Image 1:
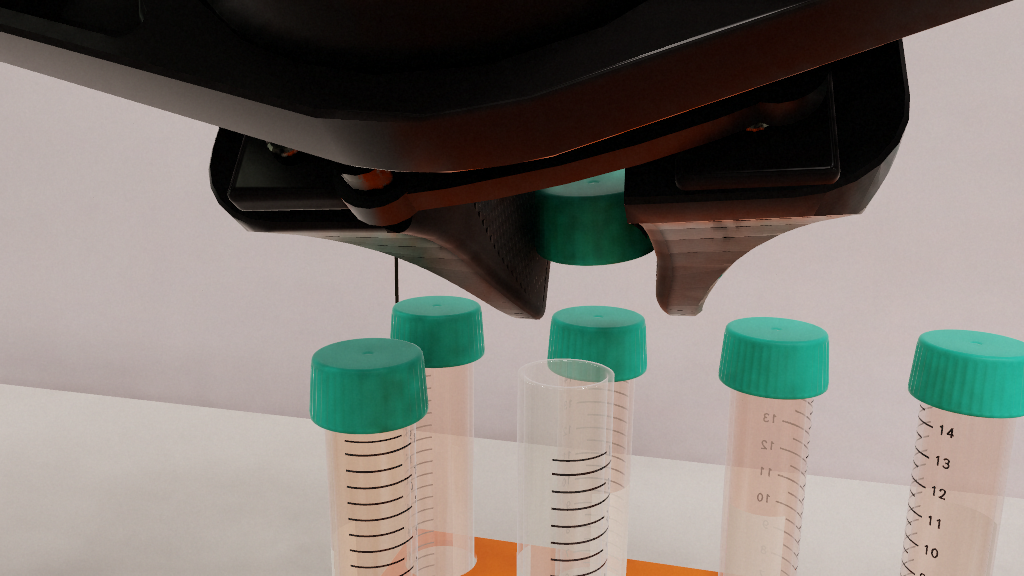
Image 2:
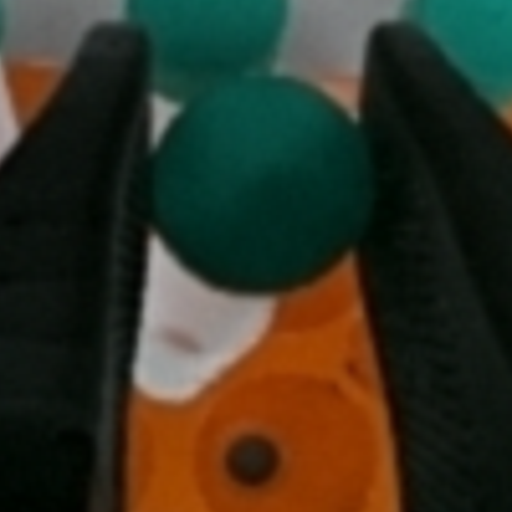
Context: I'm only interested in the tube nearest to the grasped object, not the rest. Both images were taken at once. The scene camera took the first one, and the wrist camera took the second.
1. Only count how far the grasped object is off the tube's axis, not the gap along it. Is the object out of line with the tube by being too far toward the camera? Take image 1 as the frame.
No

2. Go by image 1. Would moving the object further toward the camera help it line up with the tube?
Yes

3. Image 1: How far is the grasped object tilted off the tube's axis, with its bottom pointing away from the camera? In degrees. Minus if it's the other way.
9

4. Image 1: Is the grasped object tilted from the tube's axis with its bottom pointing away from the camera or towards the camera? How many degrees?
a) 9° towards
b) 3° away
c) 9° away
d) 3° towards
c

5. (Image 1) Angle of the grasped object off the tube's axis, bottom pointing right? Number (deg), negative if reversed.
5

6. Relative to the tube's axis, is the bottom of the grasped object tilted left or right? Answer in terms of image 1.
right
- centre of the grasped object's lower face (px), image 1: [597, 244]
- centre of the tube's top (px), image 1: [566, 372]
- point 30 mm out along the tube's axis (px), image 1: [569, 197]
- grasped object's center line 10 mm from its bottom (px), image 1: [593, 188]
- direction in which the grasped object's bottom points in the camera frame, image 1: [0.10, 0.93, 0.36]
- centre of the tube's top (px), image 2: [202, 290]
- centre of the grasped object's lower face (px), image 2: [257, 189]
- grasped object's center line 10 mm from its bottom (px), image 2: [263, 183]
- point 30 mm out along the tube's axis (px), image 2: [226, 243]
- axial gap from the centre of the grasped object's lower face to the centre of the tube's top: 2.12 cm
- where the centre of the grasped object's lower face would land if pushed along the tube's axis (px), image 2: [236, 230]
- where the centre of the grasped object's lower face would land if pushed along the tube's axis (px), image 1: [594, 361]
